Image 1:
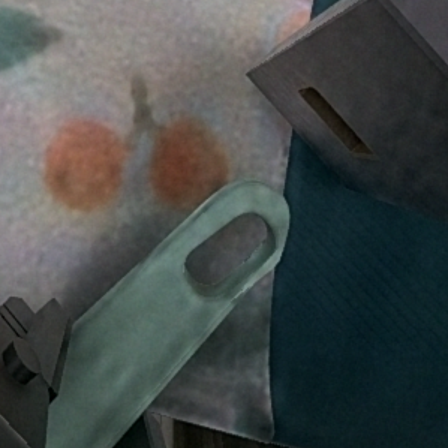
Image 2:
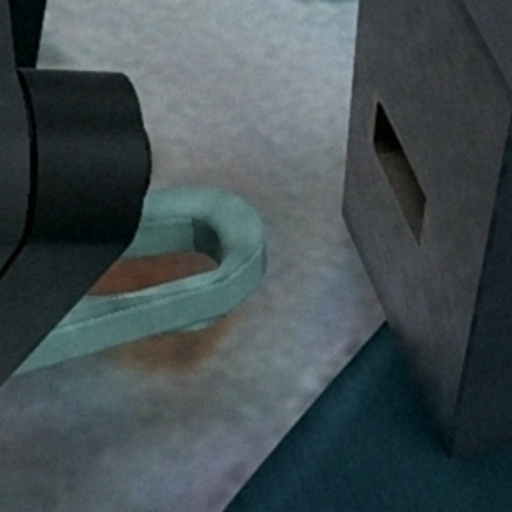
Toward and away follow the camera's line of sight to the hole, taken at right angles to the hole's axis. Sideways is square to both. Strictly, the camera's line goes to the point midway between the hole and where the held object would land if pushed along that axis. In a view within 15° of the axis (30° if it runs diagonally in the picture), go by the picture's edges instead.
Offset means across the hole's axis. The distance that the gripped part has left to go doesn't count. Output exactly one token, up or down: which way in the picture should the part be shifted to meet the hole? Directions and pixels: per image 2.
up
